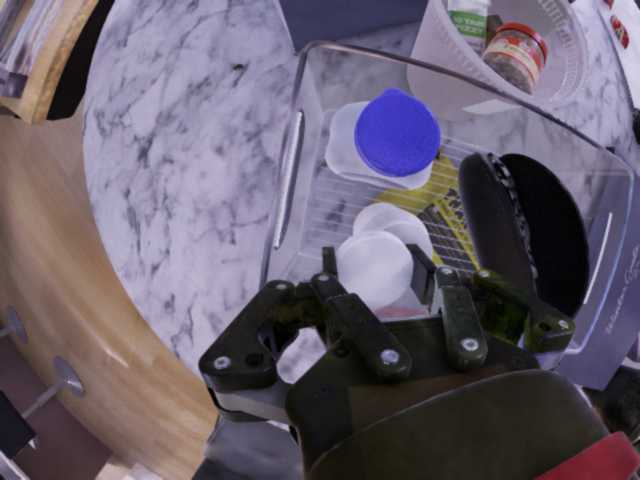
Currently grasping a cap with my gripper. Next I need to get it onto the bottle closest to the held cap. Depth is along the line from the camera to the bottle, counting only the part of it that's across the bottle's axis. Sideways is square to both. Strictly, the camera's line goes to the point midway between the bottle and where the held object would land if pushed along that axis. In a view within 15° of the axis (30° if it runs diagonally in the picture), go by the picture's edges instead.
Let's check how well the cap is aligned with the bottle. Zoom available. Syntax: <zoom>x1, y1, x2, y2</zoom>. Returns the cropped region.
<zoom>240, 140, 480, 380</zoom>
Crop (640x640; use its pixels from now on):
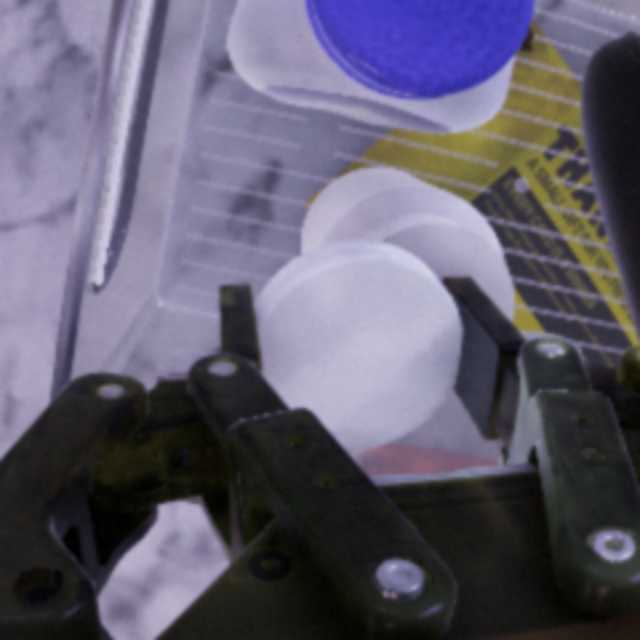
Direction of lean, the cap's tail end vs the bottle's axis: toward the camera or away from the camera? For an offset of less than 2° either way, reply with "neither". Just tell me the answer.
Away
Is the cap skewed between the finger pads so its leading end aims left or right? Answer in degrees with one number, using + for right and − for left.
0
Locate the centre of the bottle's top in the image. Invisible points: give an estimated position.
(432, 310)
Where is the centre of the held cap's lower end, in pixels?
(350, 337)
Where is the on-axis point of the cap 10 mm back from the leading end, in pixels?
(359, 358)
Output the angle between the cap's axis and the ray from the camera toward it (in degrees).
29
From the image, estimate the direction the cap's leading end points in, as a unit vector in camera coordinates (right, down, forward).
[-0.02, -0.36, 0.93]
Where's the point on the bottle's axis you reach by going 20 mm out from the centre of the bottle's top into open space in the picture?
(453, 336)
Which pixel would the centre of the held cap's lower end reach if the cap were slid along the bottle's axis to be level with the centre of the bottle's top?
(347, 330)
